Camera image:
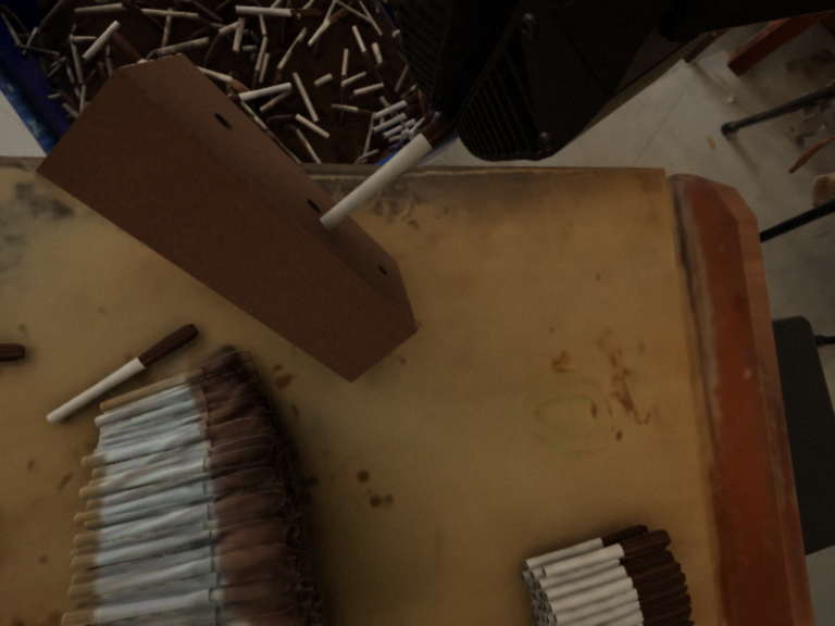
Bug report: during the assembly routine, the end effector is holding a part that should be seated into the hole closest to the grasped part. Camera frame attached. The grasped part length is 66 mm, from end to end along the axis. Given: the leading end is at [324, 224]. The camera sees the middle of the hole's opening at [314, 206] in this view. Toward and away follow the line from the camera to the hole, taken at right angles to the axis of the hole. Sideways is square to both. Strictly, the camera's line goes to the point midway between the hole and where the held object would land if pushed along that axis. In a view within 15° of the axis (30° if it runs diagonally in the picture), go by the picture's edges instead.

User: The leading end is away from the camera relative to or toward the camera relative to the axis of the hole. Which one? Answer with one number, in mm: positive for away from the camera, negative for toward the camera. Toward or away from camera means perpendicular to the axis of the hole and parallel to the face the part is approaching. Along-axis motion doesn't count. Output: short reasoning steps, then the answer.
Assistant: Leading end at [324, 224], hole at [314, 206]
Gap along the axis ≈ 1.0 mm
Pushed straight in, it lands at [322, 227]
Its miss has a component of 8.3 px toward the camera
Scale that way ≈ 0.85 px/mm
Offset = 8.3 / 0.85 = 9.8 mm
Answer: -9.8

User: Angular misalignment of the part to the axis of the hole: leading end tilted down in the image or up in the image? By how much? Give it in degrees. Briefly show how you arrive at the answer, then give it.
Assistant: Leading end at [324, 224]
30 mm back along its center line: [400, 162]
If it were straight, that would be at [397, 157]
The difference has a component of 5.7 px down in the image
At about 3.51 px/mm, that's 5.7 / 3.51 = 1.6 mm
Its tail end leans asin(1.6 / 30) = 3° that way, so its leading end points up in the image
Answer: 3° up

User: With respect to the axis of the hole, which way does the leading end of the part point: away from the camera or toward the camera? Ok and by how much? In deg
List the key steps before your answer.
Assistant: If it were straight, the part would be seen about 74° from end-on
It's seen about 82° from end-on
Its tail end leans 82 - 74 = 8° away from the camera, so its leading end points toward the camera
Answer: 8° toward
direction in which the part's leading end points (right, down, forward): [-0.79, 0.61, 0.11]
